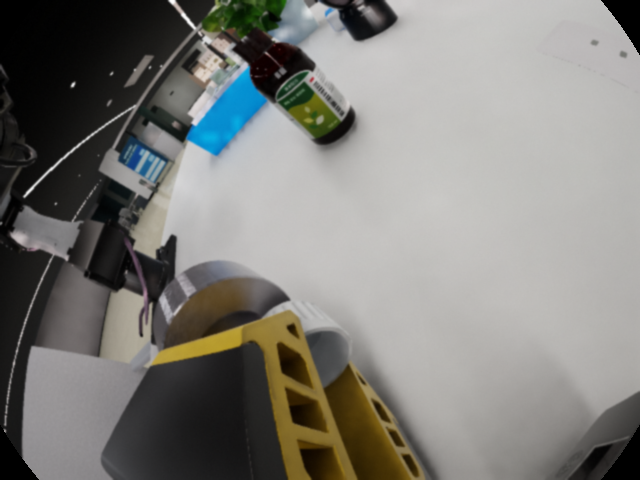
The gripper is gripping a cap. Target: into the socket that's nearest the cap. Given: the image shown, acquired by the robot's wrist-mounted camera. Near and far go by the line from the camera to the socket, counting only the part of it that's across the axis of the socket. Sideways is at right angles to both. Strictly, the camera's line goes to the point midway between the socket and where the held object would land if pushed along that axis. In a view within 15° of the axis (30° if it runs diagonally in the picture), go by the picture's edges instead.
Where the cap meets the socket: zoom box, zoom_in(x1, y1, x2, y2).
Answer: zoom_in(140, 210, 360, 430)
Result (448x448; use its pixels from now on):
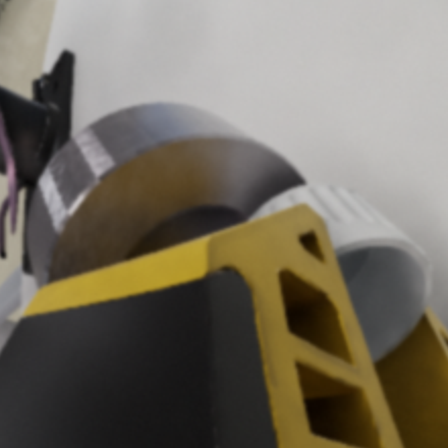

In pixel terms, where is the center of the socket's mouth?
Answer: (198, 282)

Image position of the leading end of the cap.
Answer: (305, 248)

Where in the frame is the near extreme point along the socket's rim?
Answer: (142, 234)

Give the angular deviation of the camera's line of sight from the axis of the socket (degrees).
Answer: 41

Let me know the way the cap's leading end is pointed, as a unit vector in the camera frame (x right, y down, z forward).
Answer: [-0.47, -0.25, 0.85]

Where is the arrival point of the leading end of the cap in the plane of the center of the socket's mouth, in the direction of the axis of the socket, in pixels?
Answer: (293, 239)

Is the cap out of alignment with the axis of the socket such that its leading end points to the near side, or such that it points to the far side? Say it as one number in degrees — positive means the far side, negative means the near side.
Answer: 5

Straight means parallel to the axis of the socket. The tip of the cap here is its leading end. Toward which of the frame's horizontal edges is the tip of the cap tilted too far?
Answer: Toward the top edge

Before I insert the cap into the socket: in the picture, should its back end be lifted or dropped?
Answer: Lifted

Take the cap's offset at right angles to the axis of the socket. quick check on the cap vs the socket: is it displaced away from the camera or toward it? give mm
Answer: away from the camera, 10 mm

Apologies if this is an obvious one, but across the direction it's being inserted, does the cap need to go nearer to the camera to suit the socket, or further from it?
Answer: nearer

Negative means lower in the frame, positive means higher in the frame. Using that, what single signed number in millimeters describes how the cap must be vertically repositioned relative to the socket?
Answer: -18 mm

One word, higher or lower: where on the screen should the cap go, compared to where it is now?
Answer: lower
